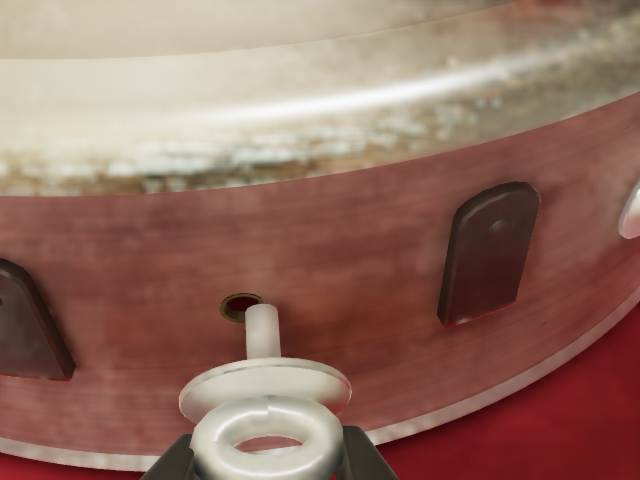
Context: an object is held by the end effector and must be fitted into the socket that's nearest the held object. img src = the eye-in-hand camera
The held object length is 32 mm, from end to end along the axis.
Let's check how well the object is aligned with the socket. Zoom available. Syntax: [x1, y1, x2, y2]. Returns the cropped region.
[120, 210, 390, 480]
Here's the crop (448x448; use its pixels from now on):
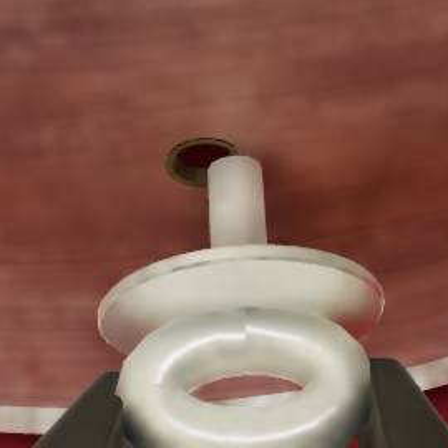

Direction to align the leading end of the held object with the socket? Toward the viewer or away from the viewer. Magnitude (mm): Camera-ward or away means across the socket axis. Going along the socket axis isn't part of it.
0.4 mm toward

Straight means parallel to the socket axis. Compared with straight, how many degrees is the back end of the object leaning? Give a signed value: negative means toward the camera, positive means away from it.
+8°

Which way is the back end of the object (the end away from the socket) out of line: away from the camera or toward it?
Away from the camera

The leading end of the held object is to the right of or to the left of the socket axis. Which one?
Right

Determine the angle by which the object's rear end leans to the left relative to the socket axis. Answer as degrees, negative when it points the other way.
1

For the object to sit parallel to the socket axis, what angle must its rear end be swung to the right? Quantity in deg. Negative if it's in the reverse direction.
1
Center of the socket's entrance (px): (204, 164)
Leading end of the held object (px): (234, 169)
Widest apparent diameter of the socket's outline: 60 px
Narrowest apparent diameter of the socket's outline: 37 px
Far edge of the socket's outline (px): (205, 183)
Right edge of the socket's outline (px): (234, 162)
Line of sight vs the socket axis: 52°
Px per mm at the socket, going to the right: 9.7
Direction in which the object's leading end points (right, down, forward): [-0.10, -0.81, 0.58]
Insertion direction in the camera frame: [-0.12, -0.72, 0.68]
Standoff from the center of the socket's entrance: 0.6 mm
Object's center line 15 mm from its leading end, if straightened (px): (244, 294)
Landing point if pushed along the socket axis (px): (234, 164)
